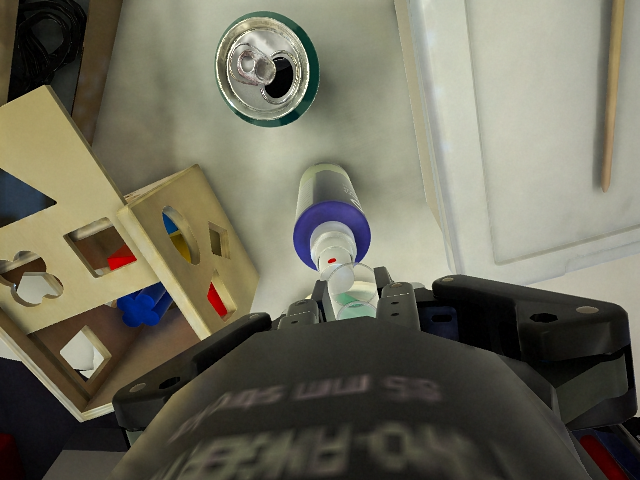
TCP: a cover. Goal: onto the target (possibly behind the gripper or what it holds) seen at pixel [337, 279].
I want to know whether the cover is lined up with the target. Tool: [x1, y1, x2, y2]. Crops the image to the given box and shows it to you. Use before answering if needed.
[290, 230, 410, 350]
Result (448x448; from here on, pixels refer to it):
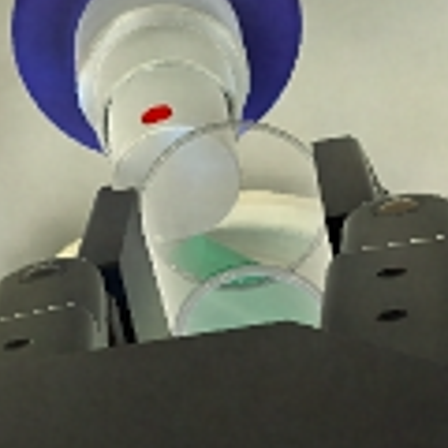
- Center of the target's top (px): x=177, y=185
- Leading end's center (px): x=235, y=205
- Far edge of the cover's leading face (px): x=248, y=286
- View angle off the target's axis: 29.6 deg
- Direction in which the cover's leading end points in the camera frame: [0.01, -0.36, 0.93]
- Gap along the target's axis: 0.8 mm
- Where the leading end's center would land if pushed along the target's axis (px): x=234, y=203
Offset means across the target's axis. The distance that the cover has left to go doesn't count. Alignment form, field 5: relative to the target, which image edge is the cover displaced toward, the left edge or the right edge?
Right edge
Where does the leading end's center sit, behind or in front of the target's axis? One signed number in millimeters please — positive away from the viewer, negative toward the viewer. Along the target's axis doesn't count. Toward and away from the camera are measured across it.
4.1
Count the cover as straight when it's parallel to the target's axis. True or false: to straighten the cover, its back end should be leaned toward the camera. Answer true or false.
false
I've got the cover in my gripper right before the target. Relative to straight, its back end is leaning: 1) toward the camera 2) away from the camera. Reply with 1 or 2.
1
